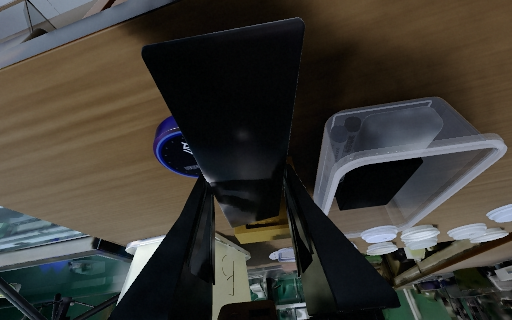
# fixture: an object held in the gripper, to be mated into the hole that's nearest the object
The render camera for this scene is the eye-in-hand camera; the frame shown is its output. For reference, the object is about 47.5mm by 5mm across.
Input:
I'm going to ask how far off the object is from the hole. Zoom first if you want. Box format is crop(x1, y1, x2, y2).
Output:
crop(150, 90, 380, 320)
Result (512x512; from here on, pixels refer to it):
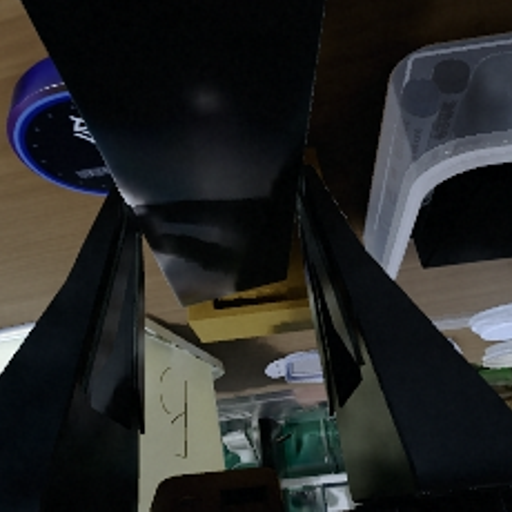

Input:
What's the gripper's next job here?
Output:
Tilt the object's rear end 4.1° left and 5.3° to the far side, pivoting on its leading end. Turn it 9.7° clockwise, as seen from its rear end. Shift the object 12.9 mm right and 5.2 mm to the near side. Then push it straight in.

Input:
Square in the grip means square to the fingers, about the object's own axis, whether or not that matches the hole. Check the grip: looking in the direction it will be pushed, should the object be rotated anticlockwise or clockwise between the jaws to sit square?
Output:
It should be rotated clockwise between the jaws.
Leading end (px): [233, 289]
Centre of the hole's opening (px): [267, 296]
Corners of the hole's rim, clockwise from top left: [212, 296], [321, 283], [323, 296], [213, 310]
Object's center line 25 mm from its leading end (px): [230, 270]
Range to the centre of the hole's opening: 22.8 cm
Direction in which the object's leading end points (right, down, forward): [0.04, 0.52, 0.85]

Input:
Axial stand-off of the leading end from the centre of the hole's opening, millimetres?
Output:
Hard to tell at this size: roughly 2 to 26 mm. A closer look would settle it.
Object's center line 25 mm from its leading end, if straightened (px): [224, 266]
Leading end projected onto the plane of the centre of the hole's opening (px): [236, 295]
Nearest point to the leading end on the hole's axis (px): [265, 290]
